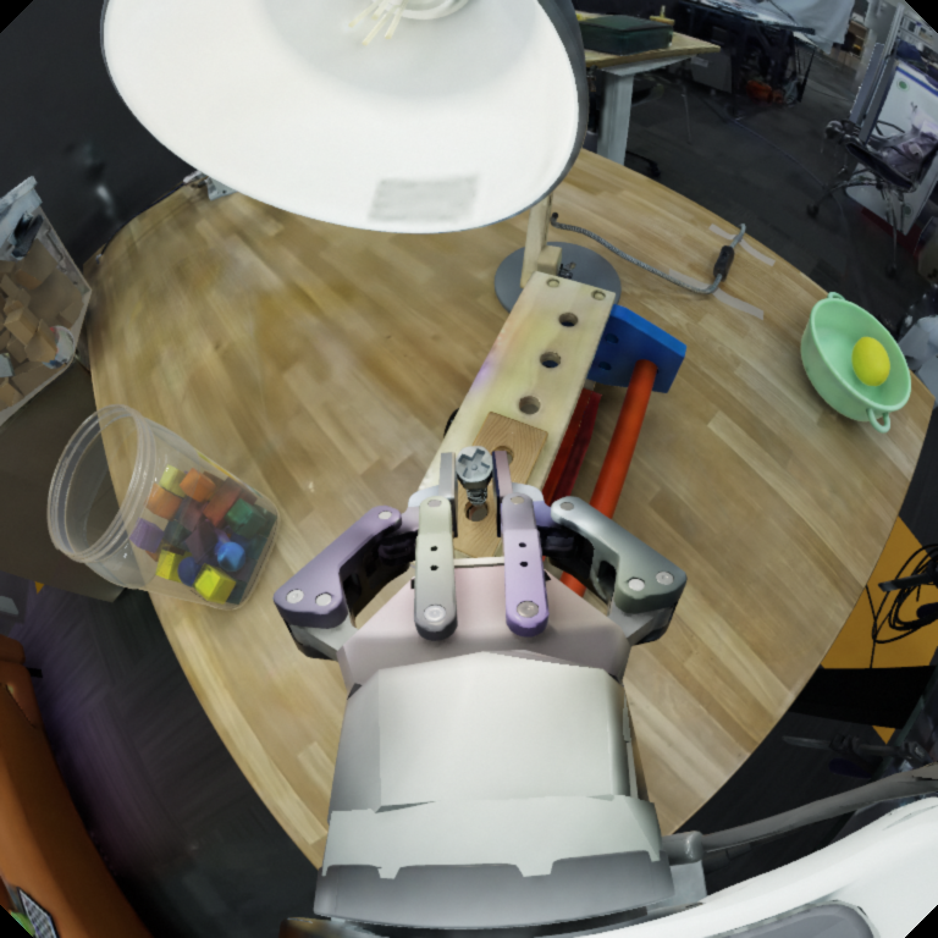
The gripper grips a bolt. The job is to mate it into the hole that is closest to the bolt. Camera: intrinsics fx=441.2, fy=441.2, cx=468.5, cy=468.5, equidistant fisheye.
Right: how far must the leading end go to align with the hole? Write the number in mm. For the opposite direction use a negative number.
-2.9

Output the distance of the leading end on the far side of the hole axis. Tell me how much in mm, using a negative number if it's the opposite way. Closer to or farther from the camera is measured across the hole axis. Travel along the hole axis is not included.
4.4

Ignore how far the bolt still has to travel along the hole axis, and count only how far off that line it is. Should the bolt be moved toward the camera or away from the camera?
toward the camera
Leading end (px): (477, 500)
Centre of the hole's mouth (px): (476, 510)
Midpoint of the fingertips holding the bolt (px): (474, 470)
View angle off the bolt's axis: 19°
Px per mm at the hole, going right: 1.7
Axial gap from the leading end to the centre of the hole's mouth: 3.1 mm
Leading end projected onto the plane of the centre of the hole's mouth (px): (478, 501)
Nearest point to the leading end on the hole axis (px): (475, 508)
